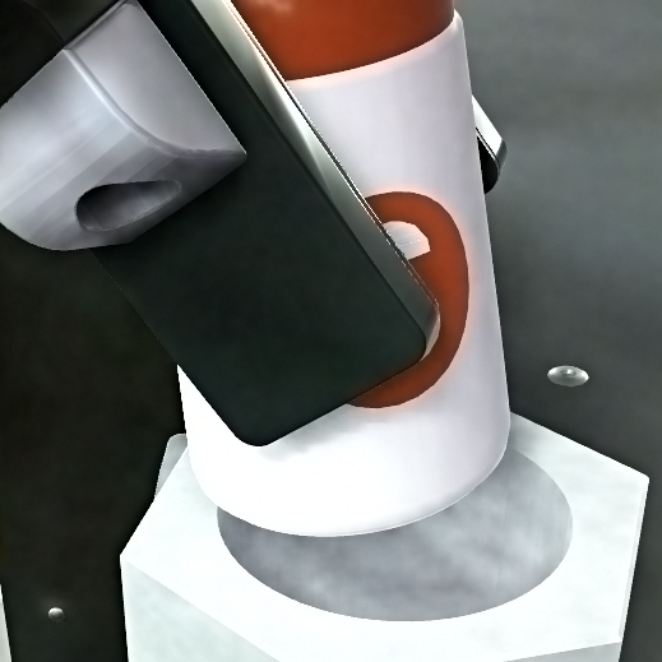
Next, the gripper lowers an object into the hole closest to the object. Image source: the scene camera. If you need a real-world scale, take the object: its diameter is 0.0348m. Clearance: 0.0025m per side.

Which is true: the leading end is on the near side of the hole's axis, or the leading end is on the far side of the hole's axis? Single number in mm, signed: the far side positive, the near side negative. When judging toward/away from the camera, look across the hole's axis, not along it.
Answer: 0.4
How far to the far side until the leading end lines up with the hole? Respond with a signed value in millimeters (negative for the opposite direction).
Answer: -0.4
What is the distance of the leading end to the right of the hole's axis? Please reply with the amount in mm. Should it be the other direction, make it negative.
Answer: -5.0
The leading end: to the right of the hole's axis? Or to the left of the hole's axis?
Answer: left
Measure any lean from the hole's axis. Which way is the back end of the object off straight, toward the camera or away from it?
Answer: Away from the camera, by 2°.
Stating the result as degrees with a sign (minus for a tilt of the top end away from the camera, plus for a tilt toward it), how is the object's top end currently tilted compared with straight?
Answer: -2°
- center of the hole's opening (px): (394, 511)
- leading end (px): (351, 460)
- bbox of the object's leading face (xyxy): [202, 386, 505, 545]
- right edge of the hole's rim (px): (572, 519)
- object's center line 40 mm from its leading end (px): (306, 92)
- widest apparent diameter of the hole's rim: 356 px
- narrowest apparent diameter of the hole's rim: 200 px
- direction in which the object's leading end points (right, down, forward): [0.14, 0.79, 0.60]
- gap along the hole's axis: 6.3 mm
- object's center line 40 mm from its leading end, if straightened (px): (365, 94)
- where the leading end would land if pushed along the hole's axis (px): (349, 507)
